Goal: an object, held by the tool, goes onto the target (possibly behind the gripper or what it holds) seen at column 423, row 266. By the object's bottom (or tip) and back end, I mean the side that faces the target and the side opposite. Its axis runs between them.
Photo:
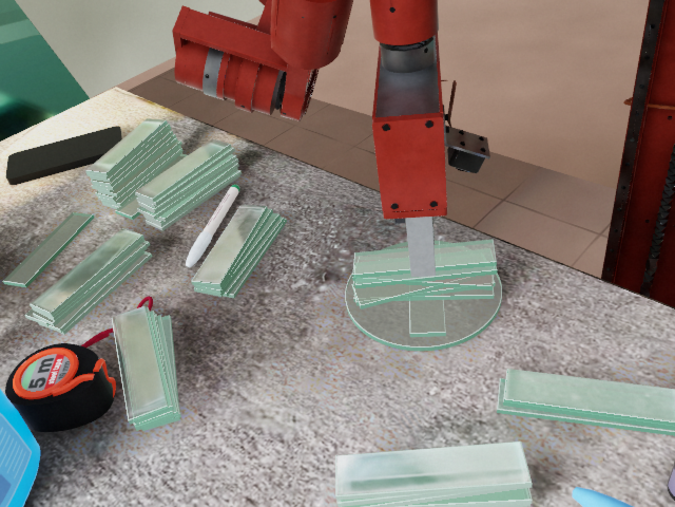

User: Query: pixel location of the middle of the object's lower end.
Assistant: (423, 260)
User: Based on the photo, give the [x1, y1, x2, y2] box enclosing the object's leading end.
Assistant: [353, 242, 496, 278]
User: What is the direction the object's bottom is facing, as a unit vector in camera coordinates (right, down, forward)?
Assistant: [0.20, 0.76, 0.62]
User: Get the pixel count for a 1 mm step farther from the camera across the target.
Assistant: 0.8
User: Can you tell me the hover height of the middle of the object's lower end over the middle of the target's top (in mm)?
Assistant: 6.3 mm
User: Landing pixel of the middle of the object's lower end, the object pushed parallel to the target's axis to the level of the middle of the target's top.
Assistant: (423, 266)
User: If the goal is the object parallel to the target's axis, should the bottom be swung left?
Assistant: yes
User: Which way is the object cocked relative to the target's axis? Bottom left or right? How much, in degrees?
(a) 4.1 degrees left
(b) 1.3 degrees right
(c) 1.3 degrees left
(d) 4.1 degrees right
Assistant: d
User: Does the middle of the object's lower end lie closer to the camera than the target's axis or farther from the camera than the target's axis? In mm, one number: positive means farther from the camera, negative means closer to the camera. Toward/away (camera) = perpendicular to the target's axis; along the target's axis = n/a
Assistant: -0.1
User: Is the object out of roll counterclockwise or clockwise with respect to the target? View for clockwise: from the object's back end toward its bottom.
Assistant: clockwise
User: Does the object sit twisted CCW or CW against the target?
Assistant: It sits twisted 6.0° CW.
